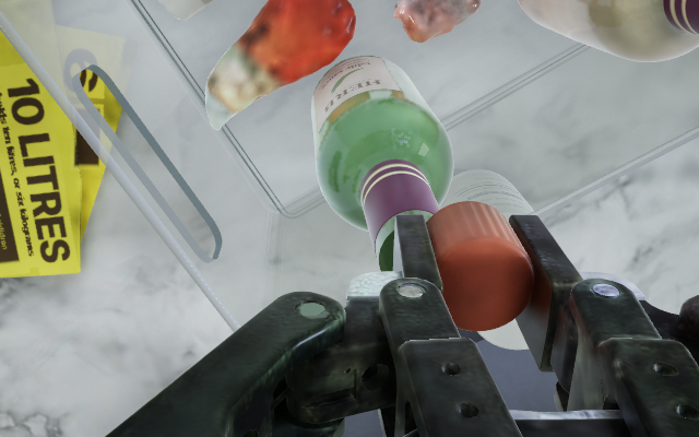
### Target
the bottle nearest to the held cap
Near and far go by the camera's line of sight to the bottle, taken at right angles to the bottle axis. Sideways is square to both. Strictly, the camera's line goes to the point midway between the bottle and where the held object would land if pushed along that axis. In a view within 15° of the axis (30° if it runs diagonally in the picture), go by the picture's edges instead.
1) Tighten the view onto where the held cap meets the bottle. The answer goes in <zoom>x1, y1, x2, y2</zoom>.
<zoom>310, 70, 610, 370</zoom>
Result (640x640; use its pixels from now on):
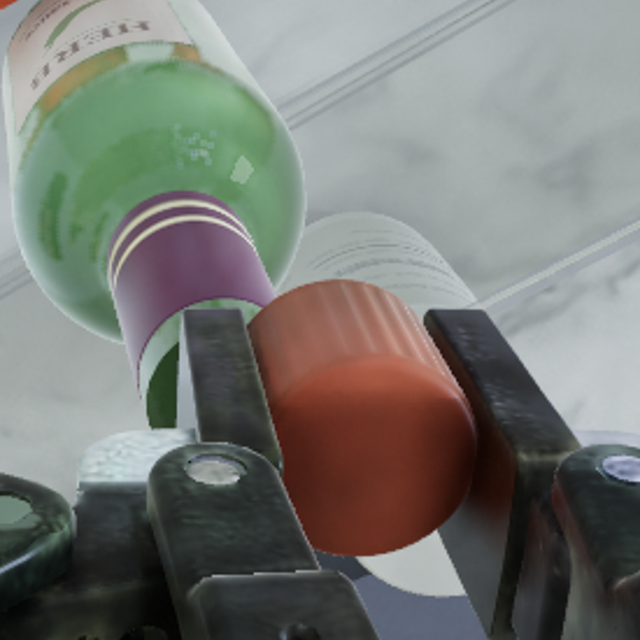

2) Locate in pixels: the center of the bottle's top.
(228, 399)

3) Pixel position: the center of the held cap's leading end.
(330, 374)

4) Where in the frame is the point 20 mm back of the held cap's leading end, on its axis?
(363, 455)

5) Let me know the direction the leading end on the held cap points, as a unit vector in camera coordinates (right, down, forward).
[-0.01, -0.39, 0.92]

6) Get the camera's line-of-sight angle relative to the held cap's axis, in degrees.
27 degrees

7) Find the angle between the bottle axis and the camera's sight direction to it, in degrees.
28 degrees

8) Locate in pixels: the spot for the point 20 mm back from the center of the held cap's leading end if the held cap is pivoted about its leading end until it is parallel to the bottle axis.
(373, 456)

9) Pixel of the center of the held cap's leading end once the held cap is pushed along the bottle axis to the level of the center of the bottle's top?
(315, 345)

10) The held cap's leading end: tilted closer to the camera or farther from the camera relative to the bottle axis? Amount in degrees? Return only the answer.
farther, 2 degrees

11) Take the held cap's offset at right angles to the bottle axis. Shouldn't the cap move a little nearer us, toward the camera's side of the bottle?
No

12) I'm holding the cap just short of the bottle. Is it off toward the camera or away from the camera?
It's off toward the camera.

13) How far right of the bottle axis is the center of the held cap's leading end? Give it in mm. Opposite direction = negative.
12.4

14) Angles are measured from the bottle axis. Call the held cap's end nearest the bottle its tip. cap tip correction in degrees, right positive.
-3
